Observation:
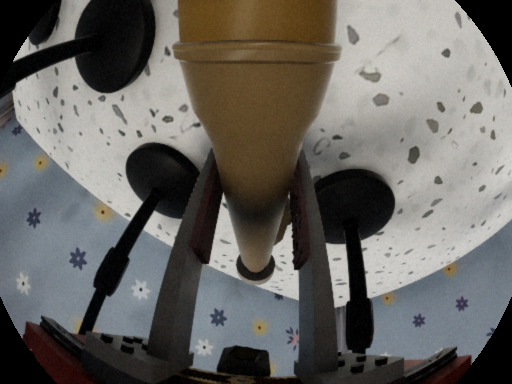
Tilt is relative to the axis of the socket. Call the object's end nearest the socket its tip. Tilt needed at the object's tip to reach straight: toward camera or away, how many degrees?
Toward, 8.4°
